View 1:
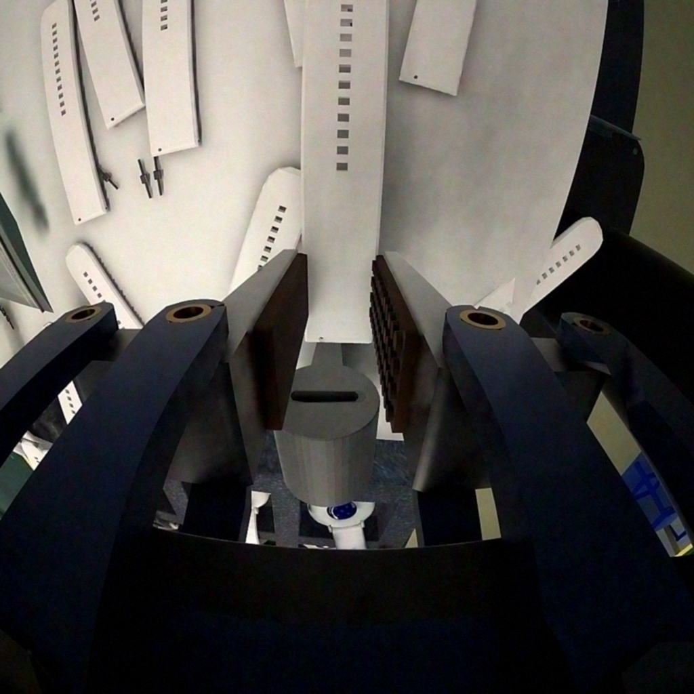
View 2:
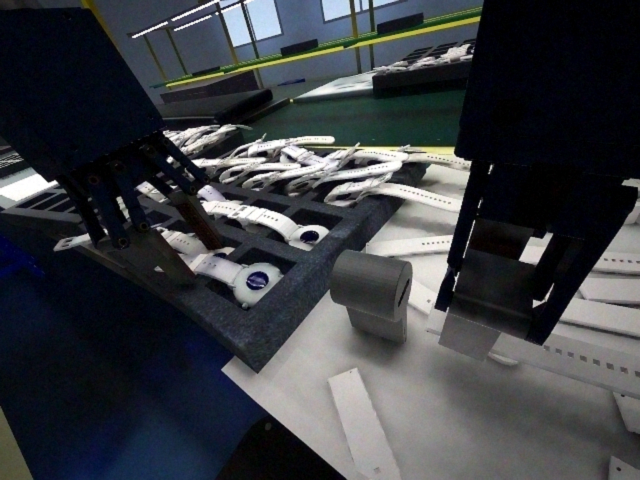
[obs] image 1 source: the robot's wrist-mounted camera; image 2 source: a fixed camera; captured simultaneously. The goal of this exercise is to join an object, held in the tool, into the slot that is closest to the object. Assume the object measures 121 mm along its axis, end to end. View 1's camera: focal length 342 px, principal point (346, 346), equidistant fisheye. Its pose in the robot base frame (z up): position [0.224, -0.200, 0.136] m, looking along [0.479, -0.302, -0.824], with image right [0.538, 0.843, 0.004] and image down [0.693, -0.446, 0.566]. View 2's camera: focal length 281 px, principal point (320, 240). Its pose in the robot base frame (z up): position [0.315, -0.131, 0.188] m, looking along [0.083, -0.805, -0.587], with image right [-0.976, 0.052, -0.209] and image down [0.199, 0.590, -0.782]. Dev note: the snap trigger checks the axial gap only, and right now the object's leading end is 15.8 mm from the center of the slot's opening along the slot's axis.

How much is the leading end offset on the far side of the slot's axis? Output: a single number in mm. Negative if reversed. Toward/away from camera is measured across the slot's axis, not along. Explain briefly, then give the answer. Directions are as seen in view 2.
View 2: leading end at (428, 315), slot at (404, 291)
View 1: leading end at (338, 341), slot at (324, 396)
Let g be the gap along the axis, d the offset away from view 2's camera, and s the offset downward in view 2
s ≈ 9.7 mm
In view 2 it looks 16.4 mm out along the axis: 0.98 g + 0.22 d - 0.01 s = 16.4
In view 1 it looks 5.3 mm across the axis (right is positive): -0.56 d + 0.83 s = 5.3
Solving: g = 15.7 mm, d = 4.9 mm
Answer: 4.9
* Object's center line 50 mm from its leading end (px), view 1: (341, 184)
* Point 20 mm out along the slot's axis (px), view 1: (322, 347)
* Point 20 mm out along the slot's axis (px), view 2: (438, 300)
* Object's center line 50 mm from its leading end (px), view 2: (533, 345)
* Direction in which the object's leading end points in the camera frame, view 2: [-0.84, -0.17, 0.52]
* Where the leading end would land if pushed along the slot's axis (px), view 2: (402, 307)
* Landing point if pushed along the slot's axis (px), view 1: (338, 378)

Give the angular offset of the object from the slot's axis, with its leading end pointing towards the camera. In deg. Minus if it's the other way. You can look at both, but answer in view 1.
0
